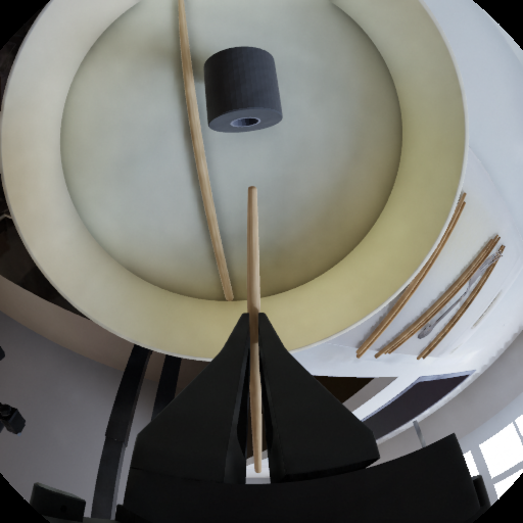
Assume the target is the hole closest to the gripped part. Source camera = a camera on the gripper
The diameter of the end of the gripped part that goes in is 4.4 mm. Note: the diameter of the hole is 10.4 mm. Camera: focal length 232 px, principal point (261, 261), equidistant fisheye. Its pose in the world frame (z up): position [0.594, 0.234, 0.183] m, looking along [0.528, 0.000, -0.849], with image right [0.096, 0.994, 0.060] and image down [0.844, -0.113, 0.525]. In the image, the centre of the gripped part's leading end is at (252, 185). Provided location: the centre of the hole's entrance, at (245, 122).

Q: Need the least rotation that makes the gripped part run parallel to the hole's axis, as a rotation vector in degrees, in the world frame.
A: [-2, 0, 6]
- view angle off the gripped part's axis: 88°

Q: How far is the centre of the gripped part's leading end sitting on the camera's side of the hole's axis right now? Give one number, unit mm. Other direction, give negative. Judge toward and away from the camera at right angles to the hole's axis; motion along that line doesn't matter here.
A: -2.0

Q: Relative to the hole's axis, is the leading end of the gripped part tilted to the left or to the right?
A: right

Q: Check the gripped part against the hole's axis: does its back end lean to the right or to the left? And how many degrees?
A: left, 6°
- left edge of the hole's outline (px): (232, 123)

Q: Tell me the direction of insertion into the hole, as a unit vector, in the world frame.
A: [-0.96, 0.00, -0.27]
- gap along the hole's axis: 26.5 mm
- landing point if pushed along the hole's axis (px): (245, 123)
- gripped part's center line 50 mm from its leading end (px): (253, 300)

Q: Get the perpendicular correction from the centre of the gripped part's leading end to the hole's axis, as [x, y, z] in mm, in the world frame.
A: [-0.5, 0.2, 1.9]
